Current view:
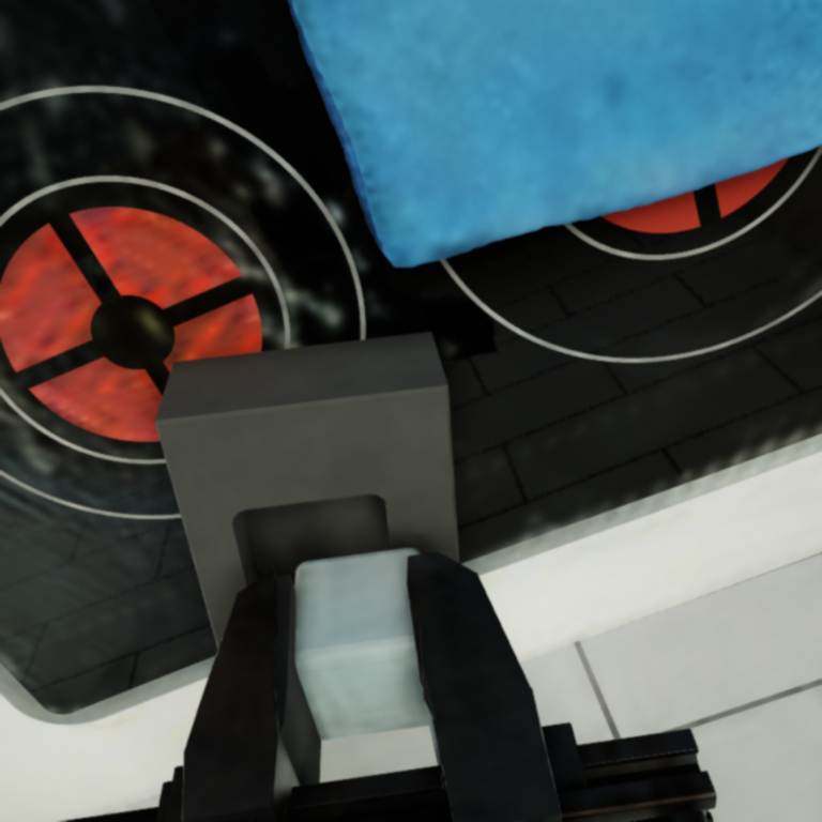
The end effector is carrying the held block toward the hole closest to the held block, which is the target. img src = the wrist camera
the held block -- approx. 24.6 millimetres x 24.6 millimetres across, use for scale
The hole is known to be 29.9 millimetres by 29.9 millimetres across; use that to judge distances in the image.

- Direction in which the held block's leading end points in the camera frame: [-0.08, -0.57, 0.82]
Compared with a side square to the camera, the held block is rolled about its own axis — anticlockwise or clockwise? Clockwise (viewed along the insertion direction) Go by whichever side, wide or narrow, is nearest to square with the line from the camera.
Anticlockwise
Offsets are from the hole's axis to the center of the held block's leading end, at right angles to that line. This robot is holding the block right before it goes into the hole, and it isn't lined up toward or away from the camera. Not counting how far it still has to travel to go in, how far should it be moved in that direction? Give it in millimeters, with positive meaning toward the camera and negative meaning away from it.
+5 mm
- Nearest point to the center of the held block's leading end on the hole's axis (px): (318, 576)
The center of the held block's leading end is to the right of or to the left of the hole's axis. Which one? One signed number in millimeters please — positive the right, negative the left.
9
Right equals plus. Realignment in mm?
-9 mm
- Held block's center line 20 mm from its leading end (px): (369, 676)
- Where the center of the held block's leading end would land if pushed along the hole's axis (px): (364, 577)
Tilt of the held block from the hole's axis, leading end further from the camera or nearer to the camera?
Nearer
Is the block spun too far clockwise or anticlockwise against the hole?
anticlockwise
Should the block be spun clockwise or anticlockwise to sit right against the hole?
clockwise
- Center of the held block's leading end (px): (365, 592)
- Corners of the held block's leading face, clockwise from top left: (294, 557), (419, 541), (431, 624), (316, 639)
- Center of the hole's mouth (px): (318, 561)
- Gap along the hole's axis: 4 mm
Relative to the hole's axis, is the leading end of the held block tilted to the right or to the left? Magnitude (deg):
Right, 1.8°
